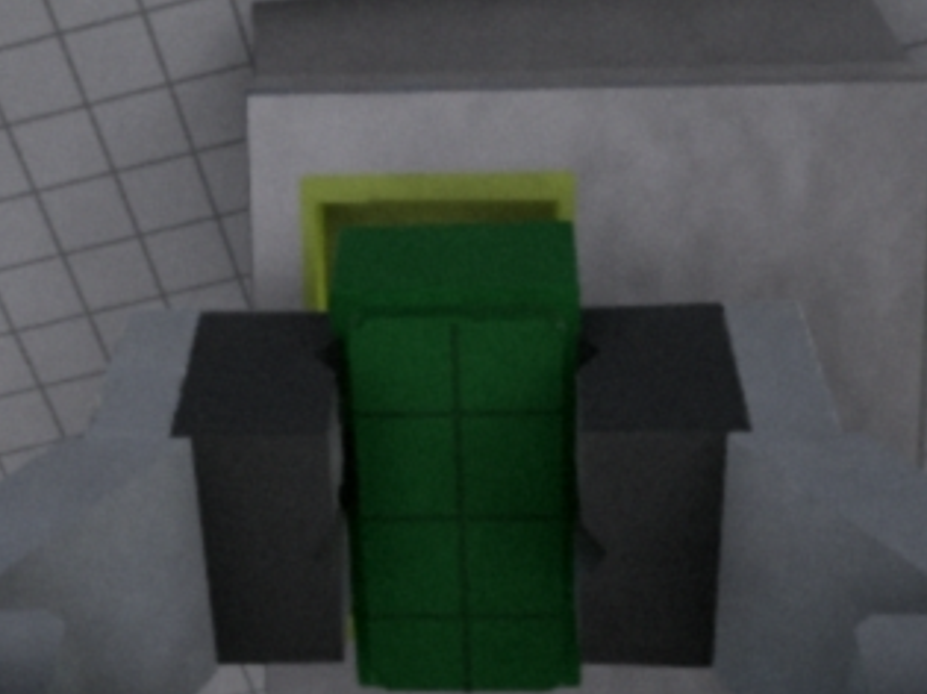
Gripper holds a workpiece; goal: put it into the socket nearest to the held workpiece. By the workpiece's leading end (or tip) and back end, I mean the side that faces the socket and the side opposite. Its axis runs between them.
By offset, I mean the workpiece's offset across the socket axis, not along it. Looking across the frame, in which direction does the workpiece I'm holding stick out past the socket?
To the right.
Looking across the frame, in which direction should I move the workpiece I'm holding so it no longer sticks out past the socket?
To the left.
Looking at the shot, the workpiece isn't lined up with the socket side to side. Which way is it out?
Right
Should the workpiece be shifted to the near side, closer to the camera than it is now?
No
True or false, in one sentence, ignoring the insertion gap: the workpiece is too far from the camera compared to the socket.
False, it is not too far from the camera.
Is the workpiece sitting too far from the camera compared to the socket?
No
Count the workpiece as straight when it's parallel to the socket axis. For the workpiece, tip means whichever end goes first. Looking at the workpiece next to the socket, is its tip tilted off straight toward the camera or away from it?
Its tip is tilted off toward the camera.
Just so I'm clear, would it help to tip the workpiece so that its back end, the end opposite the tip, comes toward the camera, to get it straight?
Yes
